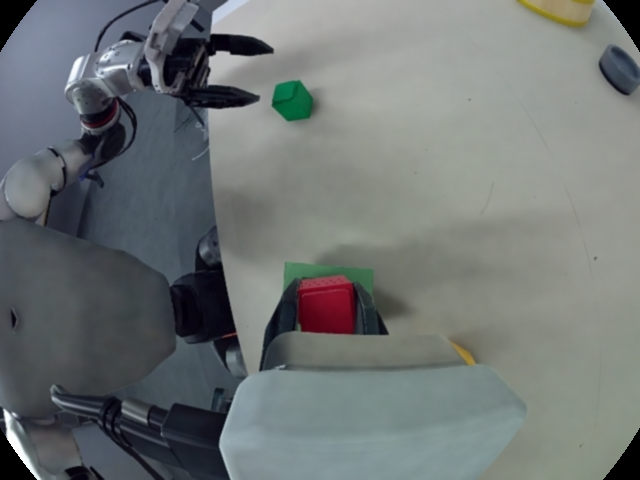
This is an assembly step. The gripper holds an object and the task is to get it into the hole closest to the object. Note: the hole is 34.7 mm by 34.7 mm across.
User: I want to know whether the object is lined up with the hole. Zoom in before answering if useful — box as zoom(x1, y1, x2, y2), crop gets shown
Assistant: zoom(290, 250, 390, 350)
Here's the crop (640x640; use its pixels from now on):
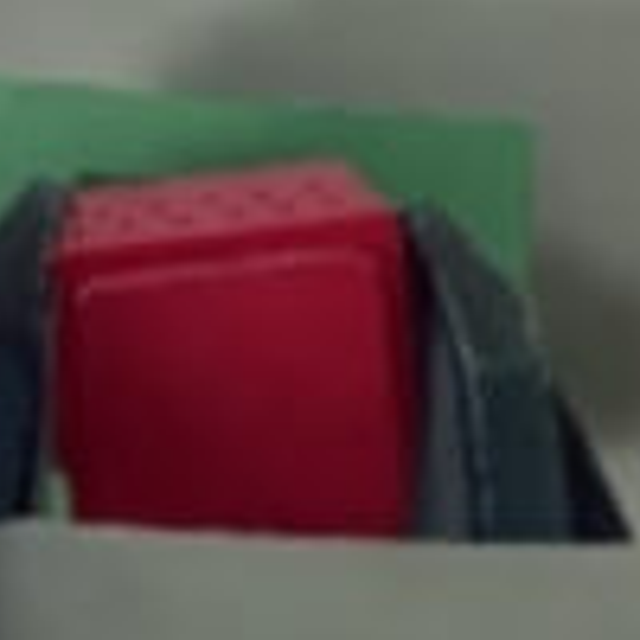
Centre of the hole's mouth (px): (215, 335)
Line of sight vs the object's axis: 13 degrees
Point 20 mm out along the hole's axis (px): (239, 336)
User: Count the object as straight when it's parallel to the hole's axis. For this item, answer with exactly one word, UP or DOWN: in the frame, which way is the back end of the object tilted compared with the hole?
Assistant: DOWN
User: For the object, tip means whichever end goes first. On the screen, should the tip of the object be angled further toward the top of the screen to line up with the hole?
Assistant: No
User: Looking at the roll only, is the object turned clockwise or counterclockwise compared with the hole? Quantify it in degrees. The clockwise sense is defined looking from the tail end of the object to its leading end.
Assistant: 12 degrees counterclockwise
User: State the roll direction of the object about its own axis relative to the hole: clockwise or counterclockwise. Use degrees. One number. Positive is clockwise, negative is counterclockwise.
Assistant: -12
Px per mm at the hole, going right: 8.8
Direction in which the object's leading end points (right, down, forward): [-0.04, 0.02, 1.00]
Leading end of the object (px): (215, 317)
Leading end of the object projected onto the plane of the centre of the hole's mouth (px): (211, 317)
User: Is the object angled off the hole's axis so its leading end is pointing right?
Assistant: Yes
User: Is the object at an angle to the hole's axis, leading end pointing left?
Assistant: No
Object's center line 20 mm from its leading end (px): (226, 360)
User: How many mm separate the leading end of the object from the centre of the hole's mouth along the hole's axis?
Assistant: Can't tell exactly when looking along the axis: about 0 to 11 mm. A look from the side would help.
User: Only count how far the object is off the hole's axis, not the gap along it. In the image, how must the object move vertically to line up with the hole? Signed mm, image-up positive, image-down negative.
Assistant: -2.0 mm
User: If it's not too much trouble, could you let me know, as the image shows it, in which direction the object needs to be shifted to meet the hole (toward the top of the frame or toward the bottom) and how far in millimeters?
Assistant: Toward the bottom of the frame, 2.0 mm
